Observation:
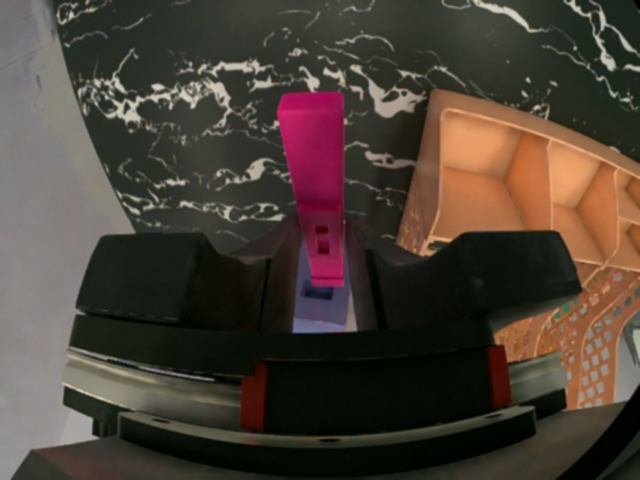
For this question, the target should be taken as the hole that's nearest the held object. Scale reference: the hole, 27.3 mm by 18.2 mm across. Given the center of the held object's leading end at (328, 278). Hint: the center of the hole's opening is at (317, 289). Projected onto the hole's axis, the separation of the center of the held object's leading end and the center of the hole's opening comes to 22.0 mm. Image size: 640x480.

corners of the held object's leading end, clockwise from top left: (313, 268), (344, 269), (343, 287), (312, 286)
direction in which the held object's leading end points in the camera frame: [0.06, 0.50, 0.87]
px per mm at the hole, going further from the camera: 1.0
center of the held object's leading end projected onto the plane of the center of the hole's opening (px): (329, 293)
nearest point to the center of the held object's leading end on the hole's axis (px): (315, 274)
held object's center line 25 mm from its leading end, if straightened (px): (327, 257)
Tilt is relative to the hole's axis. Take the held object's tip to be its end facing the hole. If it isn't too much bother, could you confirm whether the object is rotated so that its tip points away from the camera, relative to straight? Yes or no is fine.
Yes
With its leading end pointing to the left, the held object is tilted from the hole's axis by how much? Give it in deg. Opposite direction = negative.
-1
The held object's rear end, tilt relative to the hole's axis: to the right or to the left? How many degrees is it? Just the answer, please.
1° left
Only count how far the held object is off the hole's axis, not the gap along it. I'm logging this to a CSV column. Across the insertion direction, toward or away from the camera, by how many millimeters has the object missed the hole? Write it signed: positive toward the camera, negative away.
4.5
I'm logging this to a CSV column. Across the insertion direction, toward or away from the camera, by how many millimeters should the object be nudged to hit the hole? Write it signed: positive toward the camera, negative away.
-4.5
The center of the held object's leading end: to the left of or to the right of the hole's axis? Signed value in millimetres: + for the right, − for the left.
9.6
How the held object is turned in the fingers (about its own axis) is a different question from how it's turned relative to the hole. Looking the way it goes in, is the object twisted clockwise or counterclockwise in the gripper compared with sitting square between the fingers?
It's twisted clockwise in the gripper.
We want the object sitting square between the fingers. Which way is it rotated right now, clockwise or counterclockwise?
Right now it's rotated clockwise, by 4°.
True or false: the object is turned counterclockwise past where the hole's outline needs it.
True
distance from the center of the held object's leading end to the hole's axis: 10.6 mm
